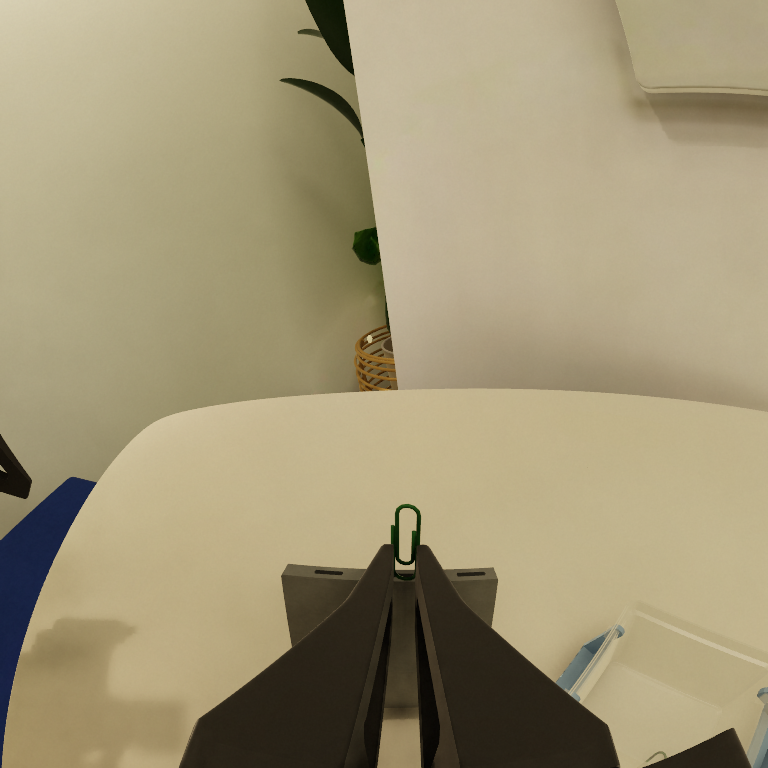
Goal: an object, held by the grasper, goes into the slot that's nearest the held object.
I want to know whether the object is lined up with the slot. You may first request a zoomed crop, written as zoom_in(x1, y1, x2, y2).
zoom_in(330, 470, 500, 640)
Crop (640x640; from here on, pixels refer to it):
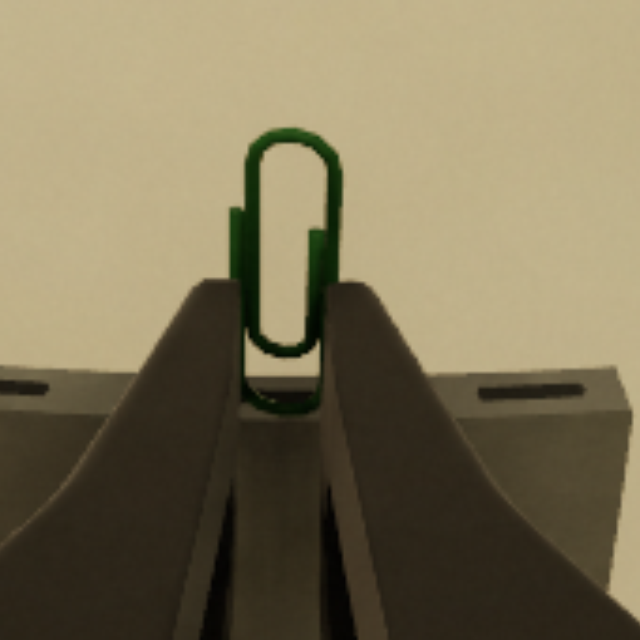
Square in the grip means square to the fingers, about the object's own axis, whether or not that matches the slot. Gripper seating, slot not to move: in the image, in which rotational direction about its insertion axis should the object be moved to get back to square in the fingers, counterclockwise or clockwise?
Counterclockwise
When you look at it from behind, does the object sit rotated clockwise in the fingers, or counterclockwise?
clockwise
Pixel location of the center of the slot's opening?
(262, 396)
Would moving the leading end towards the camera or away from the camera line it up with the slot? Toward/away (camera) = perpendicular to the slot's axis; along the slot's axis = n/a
away
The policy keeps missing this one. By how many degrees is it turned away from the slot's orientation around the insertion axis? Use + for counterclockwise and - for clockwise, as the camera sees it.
-11°
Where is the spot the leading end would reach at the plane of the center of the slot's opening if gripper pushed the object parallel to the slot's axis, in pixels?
(280, 439)
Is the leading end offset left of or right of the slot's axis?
right
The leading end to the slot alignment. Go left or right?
left
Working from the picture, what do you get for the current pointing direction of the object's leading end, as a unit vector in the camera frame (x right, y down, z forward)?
[0.02, 0.94, 0.33]
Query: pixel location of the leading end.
(280, 415)
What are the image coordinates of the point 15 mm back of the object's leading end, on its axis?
(283, 280)
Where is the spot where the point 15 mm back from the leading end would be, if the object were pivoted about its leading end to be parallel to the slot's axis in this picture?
(282, 251)
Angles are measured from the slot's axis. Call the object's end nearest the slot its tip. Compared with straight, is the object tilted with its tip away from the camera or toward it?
It's tilted with its tip away from the camera.
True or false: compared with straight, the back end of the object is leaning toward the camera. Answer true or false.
true
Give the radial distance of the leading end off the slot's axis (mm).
6.8
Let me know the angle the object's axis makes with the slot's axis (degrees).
15
